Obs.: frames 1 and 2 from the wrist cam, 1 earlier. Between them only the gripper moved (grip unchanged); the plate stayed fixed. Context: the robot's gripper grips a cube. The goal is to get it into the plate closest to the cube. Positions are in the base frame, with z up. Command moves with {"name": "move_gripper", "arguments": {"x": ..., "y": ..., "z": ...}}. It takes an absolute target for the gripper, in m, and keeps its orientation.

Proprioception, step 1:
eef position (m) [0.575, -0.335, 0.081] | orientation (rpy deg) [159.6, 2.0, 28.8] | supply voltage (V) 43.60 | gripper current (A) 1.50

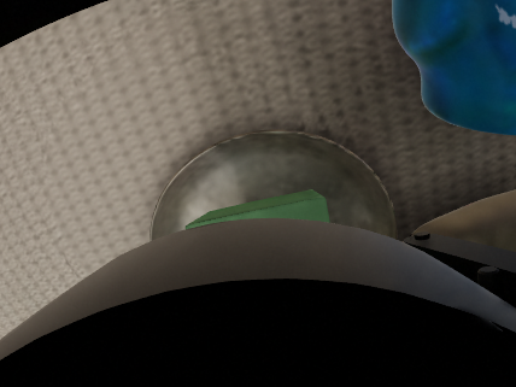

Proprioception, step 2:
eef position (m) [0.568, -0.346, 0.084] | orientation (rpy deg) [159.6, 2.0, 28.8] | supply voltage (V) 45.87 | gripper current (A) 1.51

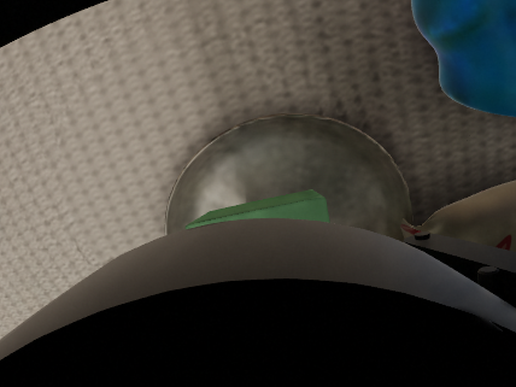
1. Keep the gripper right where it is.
{"name": "move_gripper", "arguments": {"x": 0.568, "y": -0.346, "z": 0.084}}
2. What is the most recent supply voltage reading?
45.87 V
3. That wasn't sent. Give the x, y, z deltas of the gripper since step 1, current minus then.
[-0.007, -0.011, 0.003]
